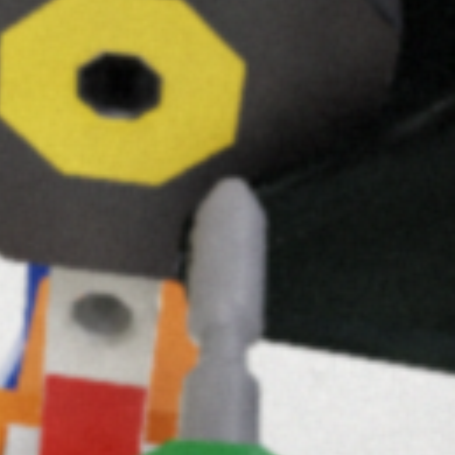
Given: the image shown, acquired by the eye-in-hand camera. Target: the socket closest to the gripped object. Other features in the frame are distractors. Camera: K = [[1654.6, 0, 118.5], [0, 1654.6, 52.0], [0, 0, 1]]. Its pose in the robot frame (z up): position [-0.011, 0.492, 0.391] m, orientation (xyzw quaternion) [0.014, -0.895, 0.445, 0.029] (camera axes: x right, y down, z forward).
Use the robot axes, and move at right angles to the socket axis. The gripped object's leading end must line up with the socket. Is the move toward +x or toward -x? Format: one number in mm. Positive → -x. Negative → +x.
-10.9

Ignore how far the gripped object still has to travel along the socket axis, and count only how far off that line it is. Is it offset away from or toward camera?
Away

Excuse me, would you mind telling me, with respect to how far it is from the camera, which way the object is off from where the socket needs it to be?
Too far from the camera

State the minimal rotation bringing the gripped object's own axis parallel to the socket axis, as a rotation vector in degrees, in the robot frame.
[0, 0, 0]

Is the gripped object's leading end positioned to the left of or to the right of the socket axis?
right

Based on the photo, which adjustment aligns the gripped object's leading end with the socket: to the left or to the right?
left

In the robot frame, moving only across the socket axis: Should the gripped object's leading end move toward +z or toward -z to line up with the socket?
+z

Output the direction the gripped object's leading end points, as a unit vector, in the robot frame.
[-0.09, -1.00, 0.01]
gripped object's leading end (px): [232, 189]
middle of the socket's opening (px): [119, 88]
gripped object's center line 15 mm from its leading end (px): [225, 317]
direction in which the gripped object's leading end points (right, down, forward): [0.09, -0.61, 0.79]
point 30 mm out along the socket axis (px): [80, 334]
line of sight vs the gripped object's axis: 42°
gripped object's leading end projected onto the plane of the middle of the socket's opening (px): [237, 109]
